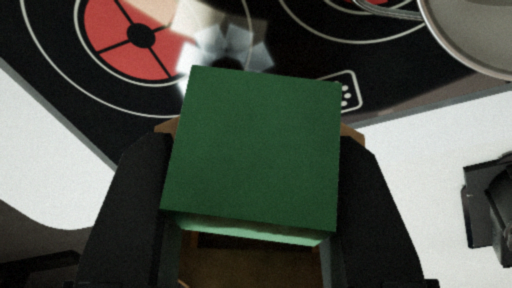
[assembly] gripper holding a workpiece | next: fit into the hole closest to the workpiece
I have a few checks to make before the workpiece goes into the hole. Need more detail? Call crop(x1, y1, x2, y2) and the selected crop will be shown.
crop(140, 30, 380, 270)
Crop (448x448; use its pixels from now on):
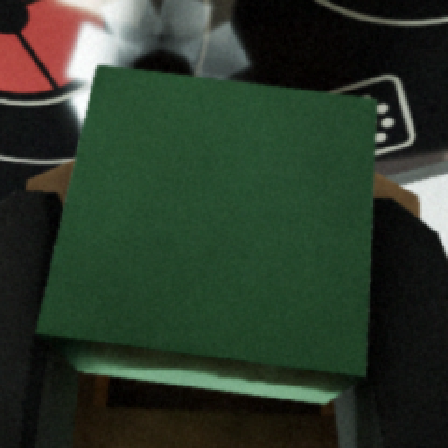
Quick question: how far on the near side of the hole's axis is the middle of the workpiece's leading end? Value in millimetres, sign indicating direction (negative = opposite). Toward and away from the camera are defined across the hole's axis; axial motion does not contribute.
0
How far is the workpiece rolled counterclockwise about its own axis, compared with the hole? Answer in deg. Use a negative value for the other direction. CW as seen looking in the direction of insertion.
-5
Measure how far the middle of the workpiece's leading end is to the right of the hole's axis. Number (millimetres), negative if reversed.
-1
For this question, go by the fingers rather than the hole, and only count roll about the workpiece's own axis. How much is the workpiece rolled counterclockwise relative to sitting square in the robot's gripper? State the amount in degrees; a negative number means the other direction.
-8
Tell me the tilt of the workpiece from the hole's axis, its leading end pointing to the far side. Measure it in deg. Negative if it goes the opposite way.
0
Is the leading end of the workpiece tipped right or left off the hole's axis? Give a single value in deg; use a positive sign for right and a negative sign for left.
-1
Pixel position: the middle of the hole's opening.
(218, 297)
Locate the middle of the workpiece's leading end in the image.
(214, 269)
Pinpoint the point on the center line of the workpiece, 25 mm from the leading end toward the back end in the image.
(219, 209)
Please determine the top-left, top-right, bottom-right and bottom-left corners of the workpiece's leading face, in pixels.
(115, 150), (341, 178), (326, 404), (71, 371)
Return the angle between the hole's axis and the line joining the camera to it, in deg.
15 degrees
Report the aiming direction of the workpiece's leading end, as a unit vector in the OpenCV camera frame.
[-0.03, 0.37, 0.93]
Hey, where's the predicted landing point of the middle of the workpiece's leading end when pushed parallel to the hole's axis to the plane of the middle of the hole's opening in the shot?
(213, 296)
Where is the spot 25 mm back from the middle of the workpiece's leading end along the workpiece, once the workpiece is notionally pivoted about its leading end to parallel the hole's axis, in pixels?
(215, 209)
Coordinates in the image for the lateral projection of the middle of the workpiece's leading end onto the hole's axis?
(219, 270)
